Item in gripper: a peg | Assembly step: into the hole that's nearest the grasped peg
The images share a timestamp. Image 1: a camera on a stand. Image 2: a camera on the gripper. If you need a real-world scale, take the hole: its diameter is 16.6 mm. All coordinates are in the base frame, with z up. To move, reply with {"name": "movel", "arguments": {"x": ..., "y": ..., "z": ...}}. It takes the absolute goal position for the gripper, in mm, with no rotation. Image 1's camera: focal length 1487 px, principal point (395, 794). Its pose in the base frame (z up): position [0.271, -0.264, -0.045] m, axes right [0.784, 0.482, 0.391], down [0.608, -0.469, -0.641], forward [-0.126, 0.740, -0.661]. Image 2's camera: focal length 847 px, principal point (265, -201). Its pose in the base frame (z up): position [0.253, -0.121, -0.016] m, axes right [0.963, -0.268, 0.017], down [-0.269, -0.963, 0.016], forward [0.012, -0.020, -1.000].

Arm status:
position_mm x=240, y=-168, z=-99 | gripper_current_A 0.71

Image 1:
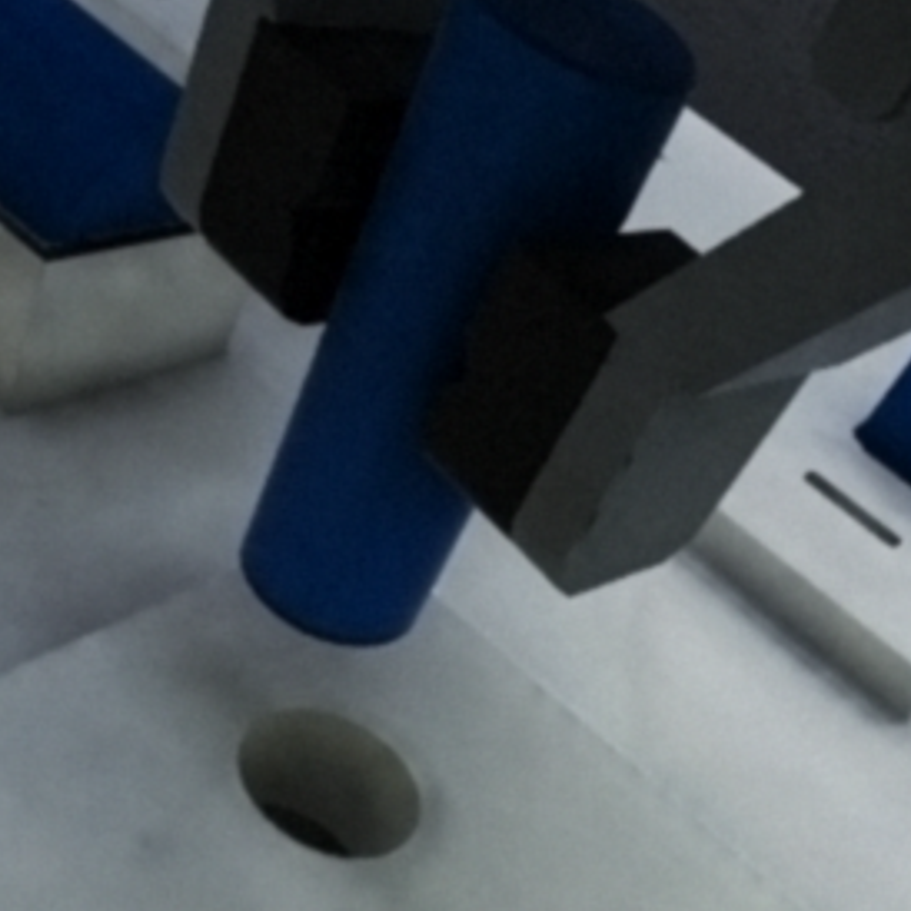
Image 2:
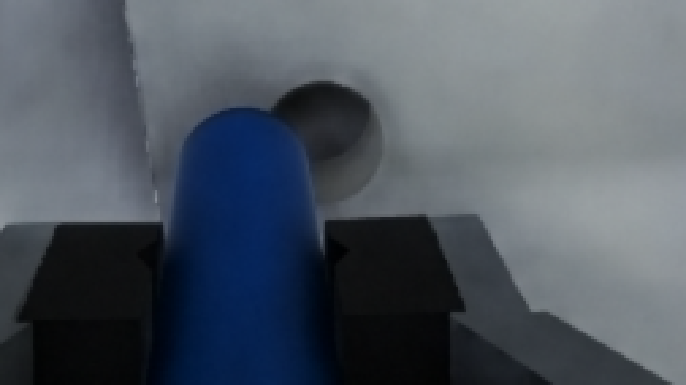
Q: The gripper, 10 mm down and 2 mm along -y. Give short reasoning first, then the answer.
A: Now at x=240, y=-168, z=-99
Move by x=0, y=-2, z=-10
x: 240 + 0 = 240
y: -168 - 2 = -170
z: -99 - 10 = -109
Final answer: {"name": "movel", "arguments": {"x": 240, "y": -170, "z": -109}}
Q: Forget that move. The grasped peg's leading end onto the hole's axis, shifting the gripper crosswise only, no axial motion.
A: {"name": "movel", "arguments": {"x": 250, "y": -173, "z": -99}}
